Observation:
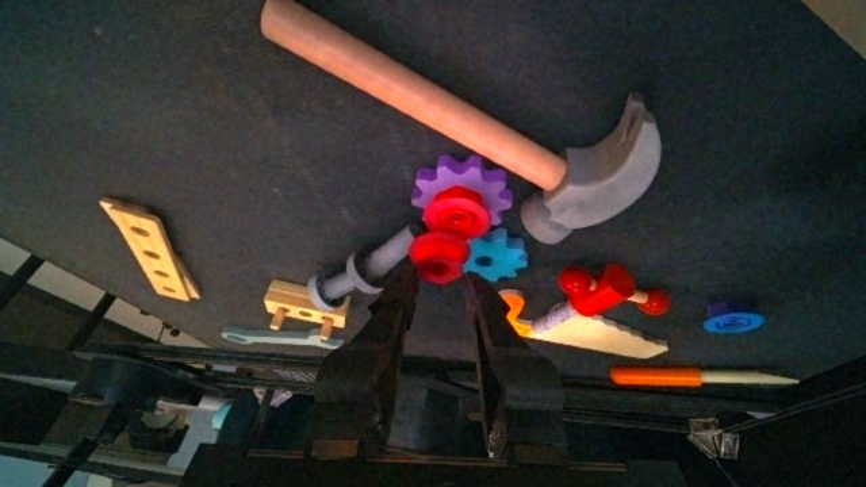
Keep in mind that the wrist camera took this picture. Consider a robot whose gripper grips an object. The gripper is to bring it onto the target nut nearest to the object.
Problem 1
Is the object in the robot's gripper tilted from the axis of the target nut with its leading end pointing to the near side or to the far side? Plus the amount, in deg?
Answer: 6° to the far side
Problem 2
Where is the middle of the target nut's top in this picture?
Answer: [457, 221]
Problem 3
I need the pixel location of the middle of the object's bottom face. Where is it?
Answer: [439, 251]
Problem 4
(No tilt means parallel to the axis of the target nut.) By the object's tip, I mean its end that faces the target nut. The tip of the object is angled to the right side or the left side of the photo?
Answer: It is angled to the left side.
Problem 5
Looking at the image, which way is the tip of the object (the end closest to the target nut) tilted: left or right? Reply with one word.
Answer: left
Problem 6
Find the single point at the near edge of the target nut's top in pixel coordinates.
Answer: [460, 198]
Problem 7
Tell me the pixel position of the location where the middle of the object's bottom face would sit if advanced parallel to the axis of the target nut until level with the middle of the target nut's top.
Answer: [440, 244]
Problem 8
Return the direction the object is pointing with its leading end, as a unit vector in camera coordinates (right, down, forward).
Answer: [0.02, -0.76, 0.65]
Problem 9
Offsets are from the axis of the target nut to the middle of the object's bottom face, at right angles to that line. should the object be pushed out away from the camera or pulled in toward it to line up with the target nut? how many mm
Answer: pulled in toward the camera, 22.4 mm
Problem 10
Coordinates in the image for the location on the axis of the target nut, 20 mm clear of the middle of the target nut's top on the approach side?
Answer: [453, 254]
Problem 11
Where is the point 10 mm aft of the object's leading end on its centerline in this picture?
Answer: [439, 265]
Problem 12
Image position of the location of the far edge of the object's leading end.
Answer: [438, 269]
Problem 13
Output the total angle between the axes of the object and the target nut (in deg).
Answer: 8
